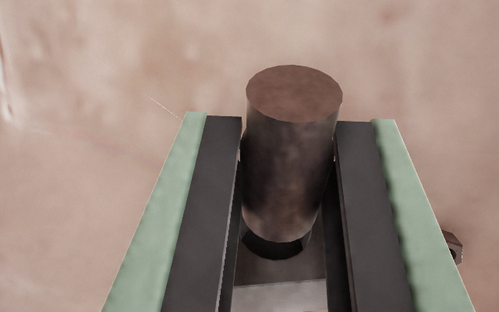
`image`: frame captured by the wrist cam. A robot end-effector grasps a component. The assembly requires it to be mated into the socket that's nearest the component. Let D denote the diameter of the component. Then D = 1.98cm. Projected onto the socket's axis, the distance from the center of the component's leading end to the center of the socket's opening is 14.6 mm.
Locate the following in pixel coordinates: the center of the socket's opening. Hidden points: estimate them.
(274, 223)
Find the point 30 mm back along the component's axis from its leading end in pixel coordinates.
(289, 124)
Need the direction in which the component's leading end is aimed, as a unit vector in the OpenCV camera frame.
[0.00, 0.67, 0.74]
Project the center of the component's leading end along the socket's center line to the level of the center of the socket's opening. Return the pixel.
(275, 233)
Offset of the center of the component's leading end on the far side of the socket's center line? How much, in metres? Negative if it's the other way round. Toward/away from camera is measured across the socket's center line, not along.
-0.0032
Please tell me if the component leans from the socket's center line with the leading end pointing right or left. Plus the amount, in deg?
0°
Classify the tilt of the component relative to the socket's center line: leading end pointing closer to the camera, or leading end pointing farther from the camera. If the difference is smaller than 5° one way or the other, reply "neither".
neither
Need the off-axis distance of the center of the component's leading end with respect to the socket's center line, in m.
0.0033 m
